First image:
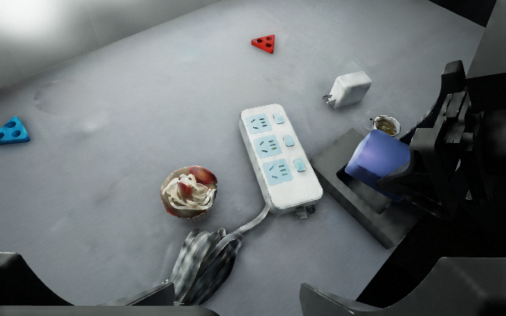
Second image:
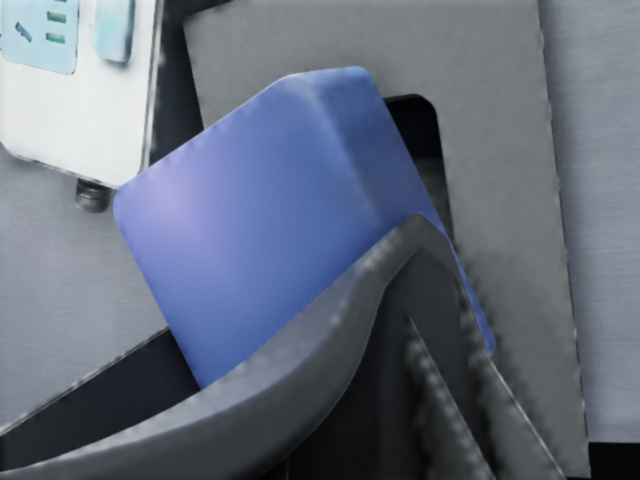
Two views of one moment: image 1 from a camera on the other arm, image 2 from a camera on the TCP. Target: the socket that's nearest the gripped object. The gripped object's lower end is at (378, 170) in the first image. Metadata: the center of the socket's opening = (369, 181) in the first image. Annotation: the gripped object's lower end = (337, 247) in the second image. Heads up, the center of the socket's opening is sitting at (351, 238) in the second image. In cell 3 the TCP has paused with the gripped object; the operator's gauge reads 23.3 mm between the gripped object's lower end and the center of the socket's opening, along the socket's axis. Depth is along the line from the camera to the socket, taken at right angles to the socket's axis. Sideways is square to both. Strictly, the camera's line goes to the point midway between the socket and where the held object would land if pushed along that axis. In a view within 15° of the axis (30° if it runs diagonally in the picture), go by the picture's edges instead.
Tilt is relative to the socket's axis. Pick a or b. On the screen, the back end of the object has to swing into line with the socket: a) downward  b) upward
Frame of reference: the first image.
b

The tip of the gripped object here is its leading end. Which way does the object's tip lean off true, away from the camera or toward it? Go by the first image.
Away

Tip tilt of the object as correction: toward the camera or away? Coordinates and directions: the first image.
As correction, the tip should be tilted 5° toward the camera.

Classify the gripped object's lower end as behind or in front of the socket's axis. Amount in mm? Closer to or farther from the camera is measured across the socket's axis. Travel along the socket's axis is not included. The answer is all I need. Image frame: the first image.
5.2 mm behind

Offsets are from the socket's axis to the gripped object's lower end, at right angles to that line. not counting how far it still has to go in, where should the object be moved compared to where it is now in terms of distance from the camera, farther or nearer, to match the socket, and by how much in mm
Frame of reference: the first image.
nearer, 5.2 mm

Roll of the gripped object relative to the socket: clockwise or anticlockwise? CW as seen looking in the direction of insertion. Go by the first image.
Anticlockwise

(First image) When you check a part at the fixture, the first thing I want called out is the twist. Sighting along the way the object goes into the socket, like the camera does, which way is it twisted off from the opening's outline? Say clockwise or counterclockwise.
counterclockwise
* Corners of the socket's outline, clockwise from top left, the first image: (334, 174), (360, 151), (405, 189), (379, 216)
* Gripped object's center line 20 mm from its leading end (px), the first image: (386, 164)
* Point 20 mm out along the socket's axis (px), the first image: (376, 174)
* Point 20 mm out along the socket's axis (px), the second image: (325, 254)
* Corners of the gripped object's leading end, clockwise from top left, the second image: (198, 160), (366, 55), (503, 350), (315, 397)
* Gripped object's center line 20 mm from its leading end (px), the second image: (300, 272)
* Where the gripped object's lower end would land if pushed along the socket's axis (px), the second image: (366, 229)
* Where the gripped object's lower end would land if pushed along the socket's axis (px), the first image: (370, 178)

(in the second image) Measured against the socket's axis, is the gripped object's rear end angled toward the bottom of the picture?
Yes

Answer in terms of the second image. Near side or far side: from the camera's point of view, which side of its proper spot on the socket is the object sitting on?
Near side
